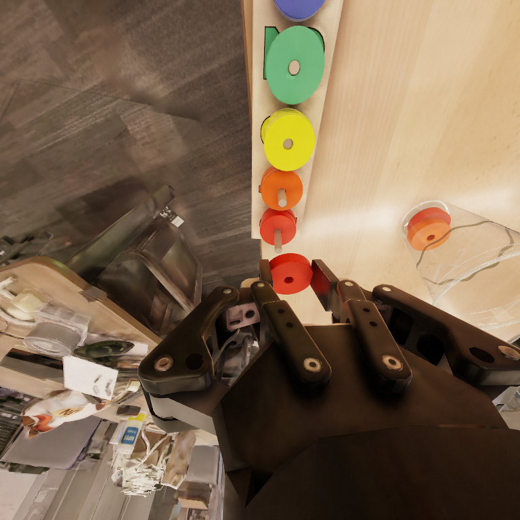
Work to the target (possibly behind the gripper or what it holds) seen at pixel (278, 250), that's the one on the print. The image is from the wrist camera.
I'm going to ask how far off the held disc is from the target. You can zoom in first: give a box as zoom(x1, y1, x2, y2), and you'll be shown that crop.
zoom(240, 210, 340, 310)
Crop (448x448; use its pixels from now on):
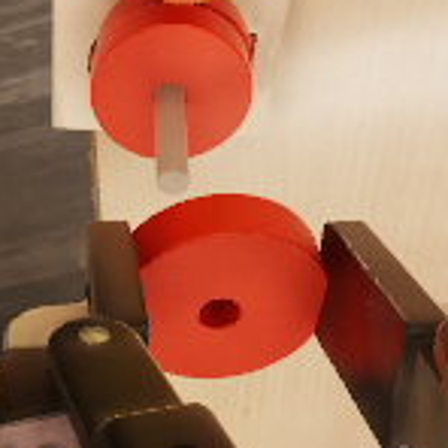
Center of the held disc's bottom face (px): [214, 270]
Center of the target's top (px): [173, 183]
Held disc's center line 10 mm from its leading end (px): [223, 311]
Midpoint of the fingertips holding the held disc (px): [219, 270]
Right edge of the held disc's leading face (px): [317, 256]
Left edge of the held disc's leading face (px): [112, 283]
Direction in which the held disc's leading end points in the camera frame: [-0.06, -0.67, 0.74]
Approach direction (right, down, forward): [0.03, -0.66, 0.75]
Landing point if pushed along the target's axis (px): [205, 177]
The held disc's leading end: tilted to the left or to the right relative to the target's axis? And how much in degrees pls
Left, 5°
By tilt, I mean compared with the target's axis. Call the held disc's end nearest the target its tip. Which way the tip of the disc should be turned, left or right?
It should be turned to the right.
